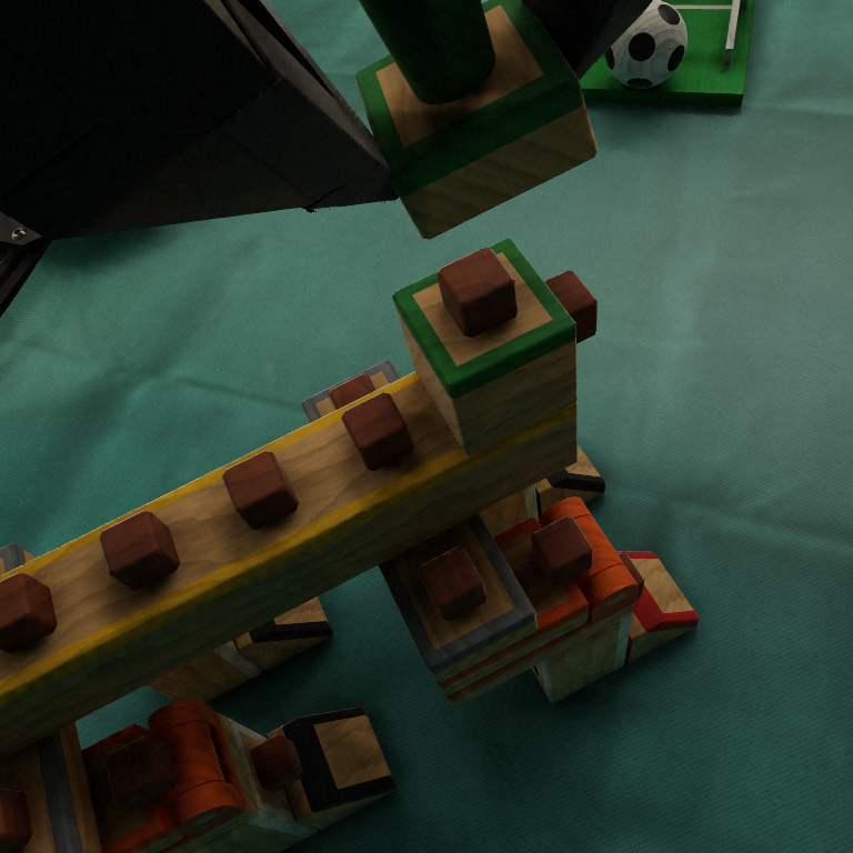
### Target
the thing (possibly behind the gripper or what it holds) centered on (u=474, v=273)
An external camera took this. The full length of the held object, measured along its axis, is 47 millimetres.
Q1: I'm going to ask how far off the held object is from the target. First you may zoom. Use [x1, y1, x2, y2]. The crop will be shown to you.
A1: [260, 0, 740, 480]
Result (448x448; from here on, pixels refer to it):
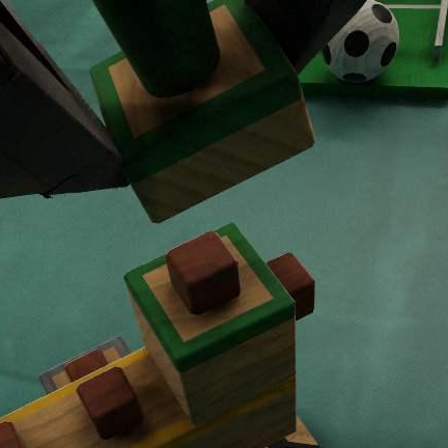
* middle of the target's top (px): [200, 255]
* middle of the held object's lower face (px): [211, 139]
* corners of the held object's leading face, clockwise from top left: [120, 132], [262, 57], [319, 147], [154, 229]
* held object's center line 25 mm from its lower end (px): [160, 20]
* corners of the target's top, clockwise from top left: [163, 249], [212, 226], [238, 261], [188, 285]
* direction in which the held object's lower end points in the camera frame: [0.38, 0.50, 0.78]
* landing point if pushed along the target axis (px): [226, 256]
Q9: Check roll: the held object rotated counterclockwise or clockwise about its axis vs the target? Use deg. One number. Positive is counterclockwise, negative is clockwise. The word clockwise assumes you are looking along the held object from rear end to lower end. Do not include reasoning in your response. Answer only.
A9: -11
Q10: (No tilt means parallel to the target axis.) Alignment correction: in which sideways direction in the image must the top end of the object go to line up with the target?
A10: Right
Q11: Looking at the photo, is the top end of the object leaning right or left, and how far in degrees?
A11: Left, 13°
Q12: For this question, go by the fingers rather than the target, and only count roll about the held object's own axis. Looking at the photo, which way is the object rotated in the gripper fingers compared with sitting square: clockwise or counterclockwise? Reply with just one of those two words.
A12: clockwise
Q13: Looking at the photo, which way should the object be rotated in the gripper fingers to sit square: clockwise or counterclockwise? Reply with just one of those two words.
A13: counterclockwise
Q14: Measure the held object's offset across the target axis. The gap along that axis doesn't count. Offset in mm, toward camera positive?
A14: 1.6 mm
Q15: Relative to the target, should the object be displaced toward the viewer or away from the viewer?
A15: Away from the viewer
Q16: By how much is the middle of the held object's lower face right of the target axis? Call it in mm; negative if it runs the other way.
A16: +5.6
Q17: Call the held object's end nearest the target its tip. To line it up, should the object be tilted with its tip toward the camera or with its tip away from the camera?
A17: Tilt it 3° with its tip away from the camera.
